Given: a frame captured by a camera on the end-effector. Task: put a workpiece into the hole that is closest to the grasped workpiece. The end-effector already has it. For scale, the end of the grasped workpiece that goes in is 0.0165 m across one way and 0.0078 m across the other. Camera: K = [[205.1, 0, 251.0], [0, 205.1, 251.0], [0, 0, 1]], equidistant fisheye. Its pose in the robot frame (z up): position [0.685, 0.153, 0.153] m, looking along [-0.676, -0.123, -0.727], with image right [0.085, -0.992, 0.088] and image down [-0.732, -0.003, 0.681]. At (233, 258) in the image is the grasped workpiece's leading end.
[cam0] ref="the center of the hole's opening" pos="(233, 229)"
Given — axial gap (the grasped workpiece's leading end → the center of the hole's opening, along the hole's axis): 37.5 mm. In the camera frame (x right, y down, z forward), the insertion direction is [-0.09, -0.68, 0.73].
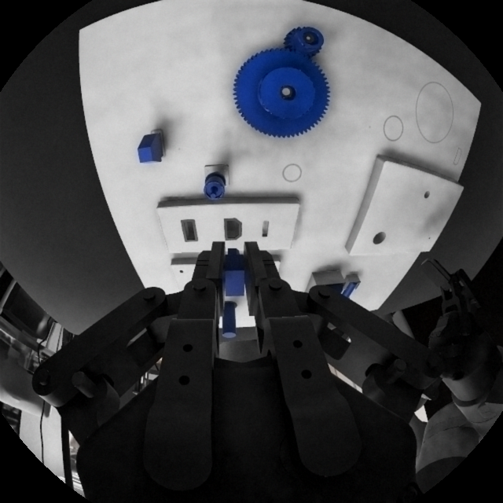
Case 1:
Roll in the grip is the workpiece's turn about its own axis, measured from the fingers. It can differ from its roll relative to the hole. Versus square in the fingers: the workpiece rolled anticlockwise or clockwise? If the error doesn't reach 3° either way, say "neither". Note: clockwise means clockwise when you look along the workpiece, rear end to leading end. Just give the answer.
neither
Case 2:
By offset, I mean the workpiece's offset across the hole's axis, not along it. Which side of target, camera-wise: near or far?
Near.
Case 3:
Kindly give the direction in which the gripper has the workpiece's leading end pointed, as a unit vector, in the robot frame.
[-0.14, 0.00, -0.99]
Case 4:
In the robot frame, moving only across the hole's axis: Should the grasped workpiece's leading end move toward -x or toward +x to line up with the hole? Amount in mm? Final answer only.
-x, 3.7 mm
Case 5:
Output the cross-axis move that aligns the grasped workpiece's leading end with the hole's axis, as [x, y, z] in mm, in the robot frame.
[-3.7, -0.8, 0.0]
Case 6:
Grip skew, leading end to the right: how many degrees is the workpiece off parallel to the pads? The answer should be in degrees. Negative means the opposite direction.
-1
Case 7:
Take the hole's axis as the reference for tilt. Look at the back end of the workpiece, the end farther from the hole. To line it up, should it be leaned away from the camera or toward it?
Away
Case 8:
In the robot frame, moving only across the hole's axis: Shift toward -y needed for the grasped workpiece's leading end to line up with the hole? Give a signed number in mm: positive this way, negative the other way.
0.8
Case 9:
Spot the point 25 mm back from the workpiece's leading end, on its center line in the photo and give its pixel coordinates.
(234, 283)
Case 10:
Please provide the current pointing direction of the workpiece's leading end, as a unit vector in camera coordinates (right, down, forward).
[-0.10, -0.57, 0.81]
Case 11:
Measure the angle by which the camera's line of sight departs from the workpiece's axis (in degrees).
37°
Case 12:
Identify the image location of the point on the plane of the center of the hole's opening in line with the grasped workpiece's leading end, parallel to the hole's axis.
(232, 226)
